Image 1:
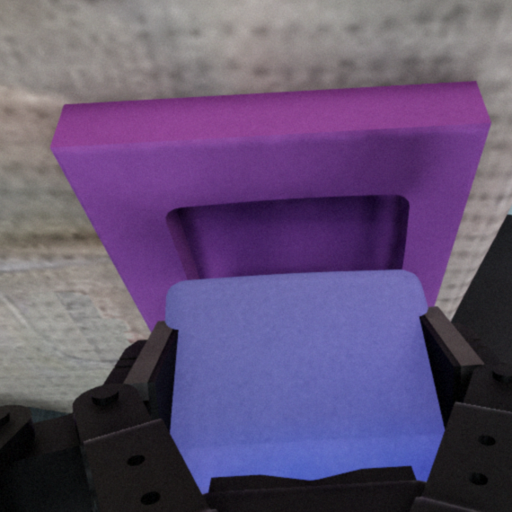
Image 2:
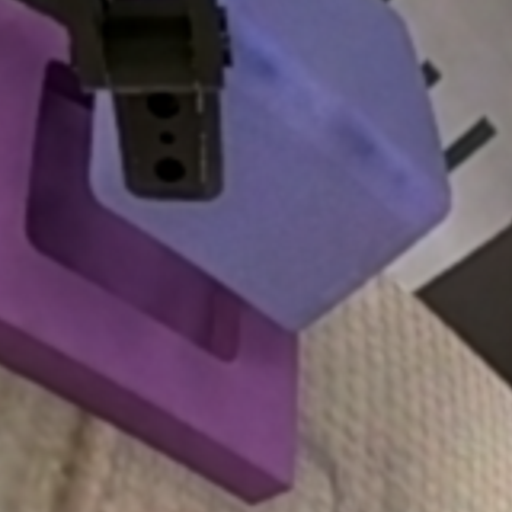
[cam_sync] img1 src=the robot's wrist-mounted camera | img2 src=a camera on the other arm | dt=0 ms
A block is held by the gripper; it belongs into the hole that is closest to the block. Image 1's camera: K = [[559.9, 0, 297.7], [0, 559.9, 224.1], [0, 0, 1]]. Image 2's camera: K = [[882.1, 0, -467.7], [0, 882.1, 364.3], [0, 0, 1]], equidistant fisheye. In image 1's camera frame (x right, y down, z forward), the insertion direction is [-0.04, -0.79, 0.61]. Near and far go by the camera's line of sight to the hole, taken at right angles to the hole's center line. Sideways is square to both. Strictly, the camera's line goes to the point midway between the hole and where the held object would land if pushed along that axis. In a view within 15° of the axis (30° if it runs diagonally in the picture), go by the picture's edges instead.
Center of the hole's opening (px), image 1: (294, 268)
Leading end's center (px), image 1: (296, 328)
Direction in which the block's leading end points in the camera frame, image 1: [-0.05, -0.79, 0.61]
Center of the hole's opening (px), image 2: (145, 198)
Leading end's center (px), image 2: (202, 167)
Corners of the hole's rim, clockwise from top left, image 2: (45, 48), (239, 168), (239, 372), (16, 240)
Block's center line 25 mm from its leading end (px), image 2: (261, 108)
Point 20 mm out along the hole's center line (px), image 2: (188, 156)
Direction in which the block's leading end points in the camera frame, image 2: [-0.04, 0.39, 0.92]
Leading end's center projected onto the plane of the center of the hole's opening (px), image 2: (159, 208)
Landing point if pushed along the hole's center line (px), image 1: (294, 276)
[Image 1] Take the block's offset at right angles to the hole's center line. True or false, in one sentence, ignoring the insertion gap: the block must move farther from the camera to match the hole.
False, it must not move farther from the camera.
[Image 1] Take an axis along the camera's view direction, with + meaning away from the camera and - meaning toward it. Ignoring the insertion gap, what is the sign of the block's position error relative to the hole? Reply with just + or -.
+
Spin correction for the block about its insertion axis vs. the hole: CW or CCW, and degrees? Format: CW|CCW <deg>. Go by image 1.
CCW 2.0
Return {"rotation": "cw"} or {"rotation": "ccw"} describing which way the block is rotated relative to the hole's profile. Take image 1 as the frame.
{"rotation": "cw"}
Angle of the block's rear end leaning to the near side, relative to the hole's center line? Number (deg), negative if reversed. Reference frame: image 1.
0.1
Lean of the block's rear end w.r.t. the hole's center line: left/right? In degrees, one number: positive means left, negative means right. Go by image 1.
-0.6
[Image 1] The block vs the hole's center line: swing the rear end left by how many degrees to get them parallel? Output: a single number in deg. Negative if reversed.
0.6
